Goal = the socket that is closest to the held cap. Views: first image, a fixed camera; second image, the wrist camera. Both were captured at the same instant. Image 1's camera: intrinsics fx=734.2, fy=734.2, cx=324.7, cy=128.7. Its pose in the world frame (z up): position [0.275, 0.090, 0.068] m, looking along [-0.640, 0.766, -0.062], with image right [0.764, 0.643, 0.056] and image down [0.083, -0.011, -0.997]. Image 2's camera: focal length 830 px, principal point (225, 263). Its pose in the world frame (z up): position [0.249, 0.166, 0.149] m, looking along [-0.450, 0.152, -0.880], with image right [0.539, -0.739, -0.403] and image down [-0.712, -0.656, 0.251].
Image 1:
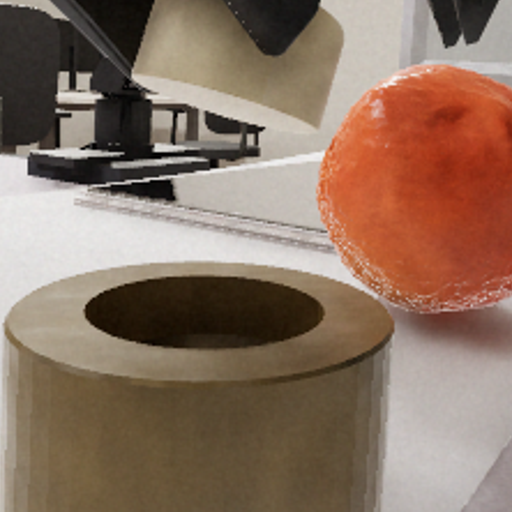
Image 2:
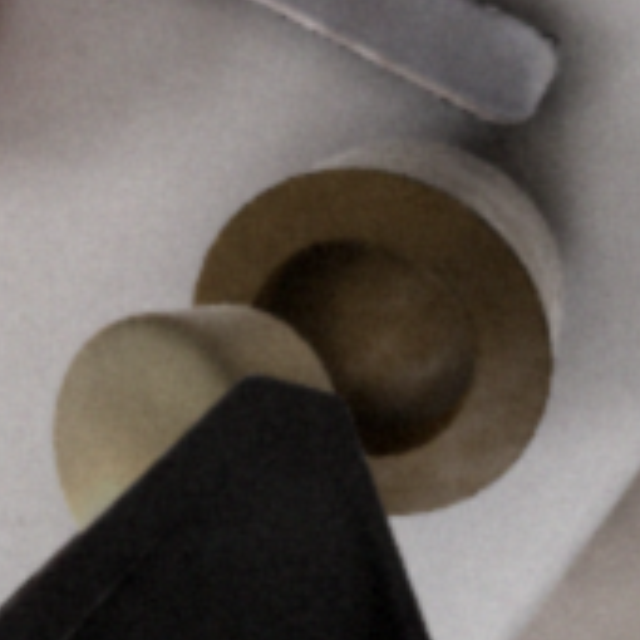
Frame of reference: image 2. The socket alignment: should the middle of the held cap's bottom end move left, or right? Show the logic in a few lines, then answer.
Leading end at (234, 425), socket at (354, 351)
Gap along the axis ≈ 29.5 mm
Pushed straight in, it lands at (309, 344)
Its miss has a component of 45.5 px left
Scale that way ≈ 6.41 px/mm
Offset = 45.5 / 6.41 = 7.1 mm
Answer: Right
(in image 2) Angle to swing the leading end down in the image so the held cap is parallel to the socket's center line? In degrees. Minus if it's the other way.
-12
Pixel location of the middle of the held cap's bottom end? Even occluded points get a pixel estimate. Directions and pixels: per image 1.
(225, 106)
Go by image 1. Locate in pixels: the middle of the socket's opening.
(207, 306)
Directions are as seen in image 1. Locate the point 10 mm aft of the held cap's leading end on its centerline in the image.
(244, 46)
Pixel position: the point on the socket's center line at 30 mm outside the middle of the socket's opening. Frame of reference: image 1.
(216, 104)
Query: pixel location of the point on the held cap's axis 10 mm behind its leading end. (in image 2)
(184, 442)
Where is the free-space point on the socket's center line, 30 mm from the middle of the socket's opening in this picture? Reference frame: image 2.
(287, 437)
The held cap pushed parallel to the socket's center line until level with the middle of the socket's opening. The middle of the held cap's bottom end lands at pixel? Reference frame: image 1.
(216, 293)
